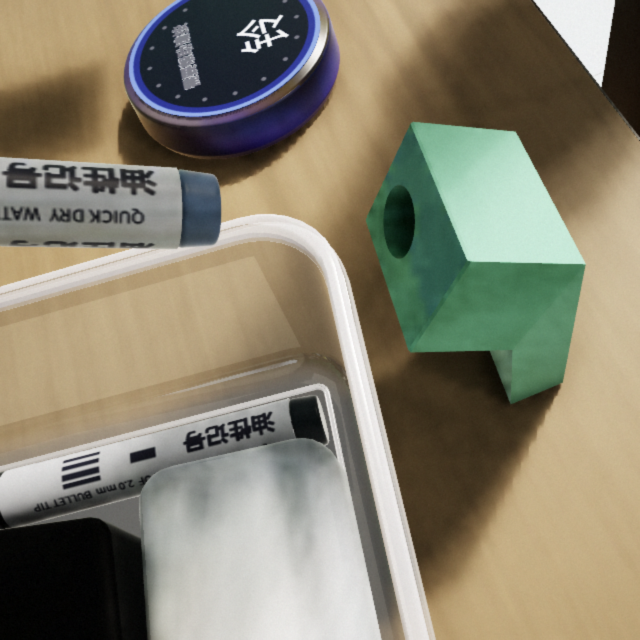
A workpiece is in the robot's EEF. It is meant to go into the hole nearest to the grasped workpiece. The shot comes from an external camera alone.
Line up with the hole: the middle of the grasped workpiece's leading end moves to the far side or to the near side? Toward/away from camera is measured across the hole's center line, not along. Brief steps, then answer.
Leading end at (215, 210), hole at (398, 221)
Gap along the axis ≈ 44.3 mm
Pushed straight in, it lands at (406, 218)
Its miss has a component of 7.7 px to the near side
Scale that way ≈ 1.93 px/mm
Offset = 7.7 / 1.93 = 4.0 mm
Answer: Far side

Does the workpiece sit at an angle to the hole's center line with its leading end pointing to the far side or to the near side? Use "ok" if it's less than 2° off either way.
ok

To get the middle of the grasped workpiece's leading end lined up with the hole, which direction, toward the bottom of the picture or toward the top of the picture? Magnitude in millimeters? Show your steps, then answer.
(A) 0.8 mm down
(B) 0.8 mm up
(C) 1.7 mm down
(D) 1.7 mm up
Leading end at (215, 210), hole at (398, 221)
Gap along the axis ≈ 44.3 mm
Pushed straight in, it lands at (406, 218)
Its miss has a component of 3.5 px toward the top of the picture
Scale that way ≈ 4.37 px/mm
Offset = 3.5 / 4.37 = 0.8 mm
Answer: A

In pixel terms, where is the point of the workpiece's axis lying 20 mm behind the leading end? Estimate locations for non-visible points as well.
(115, 206)

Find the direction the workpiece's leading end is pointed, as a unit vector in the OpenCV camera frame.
[0.94, -0.01, 0.33]

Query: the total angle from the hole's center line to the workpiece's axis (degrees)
1
